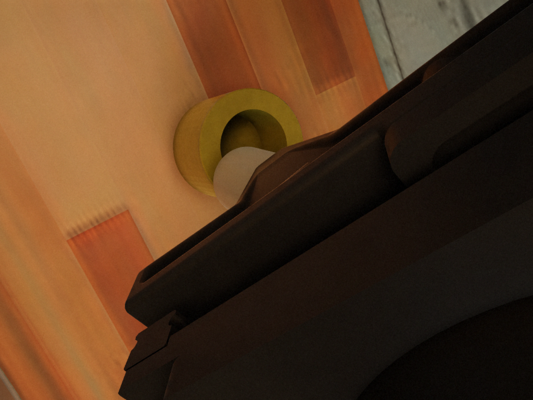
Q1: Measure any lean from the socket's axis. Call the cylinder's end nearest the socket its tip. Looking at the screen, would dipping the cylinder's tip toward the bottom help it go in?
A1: Yes
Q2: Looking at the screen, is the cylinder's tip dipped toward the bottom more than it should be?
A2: No
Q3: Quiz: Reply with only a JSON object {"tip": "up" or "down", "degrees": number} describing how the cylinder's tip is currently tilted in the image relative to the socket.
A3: {"tip": "up", "degrees": 6}
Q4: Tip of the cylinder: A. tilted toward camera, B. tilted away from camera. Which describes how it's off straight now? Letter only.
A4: B
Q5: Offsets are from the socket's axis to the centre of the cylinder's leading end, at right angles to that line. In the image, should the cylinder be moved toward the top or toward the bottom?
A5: Top
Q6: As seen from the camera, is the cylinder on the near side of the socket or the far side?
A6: near
